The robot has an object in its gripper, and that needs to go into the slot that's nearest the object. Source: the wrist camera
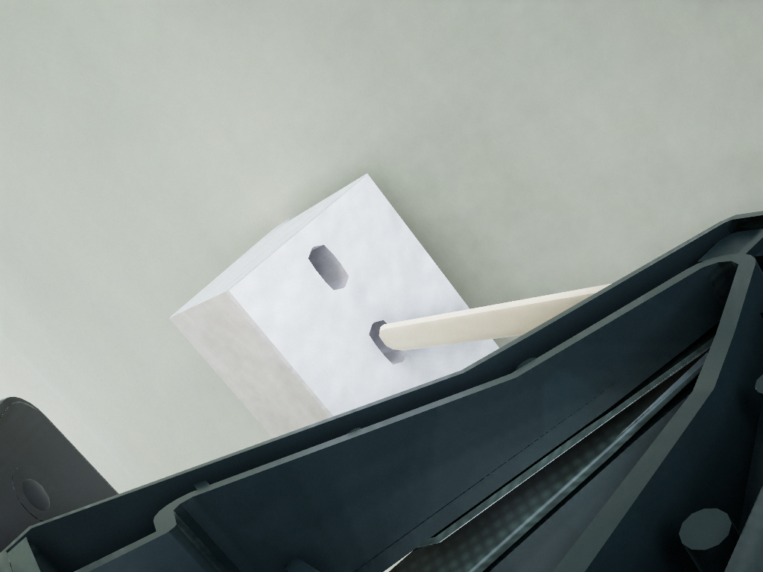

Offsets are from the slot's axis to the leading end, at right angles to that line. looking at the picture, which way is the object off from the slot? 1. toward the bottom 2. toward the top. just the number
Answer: 2

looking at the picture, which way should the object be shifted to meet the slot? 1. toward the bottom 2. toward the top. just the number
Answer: 1

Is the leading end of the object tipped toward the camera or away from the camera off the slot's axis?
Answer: toward

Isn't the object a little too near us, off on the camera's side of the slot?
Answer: Yes

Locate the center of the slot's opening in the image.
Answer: (388, 342)

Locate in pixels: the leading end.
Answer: (383, 339)

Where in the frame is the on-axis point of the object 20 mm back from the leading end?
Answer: (461, 326)

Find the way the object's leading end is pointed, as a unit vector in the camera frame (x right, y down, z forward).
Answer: [-0.61, 0.15, 0.77]

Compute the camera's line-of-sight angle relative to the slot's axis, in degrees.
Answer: 28

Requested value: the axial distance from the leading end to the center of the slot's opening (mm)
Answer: 2

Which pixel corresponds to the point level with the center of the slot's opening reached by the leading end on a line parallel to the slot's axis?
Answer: (378, 339)

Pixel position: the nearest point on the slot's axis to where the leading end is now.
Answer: (392, 341)

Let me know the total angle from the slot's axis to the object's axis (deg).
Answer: 11
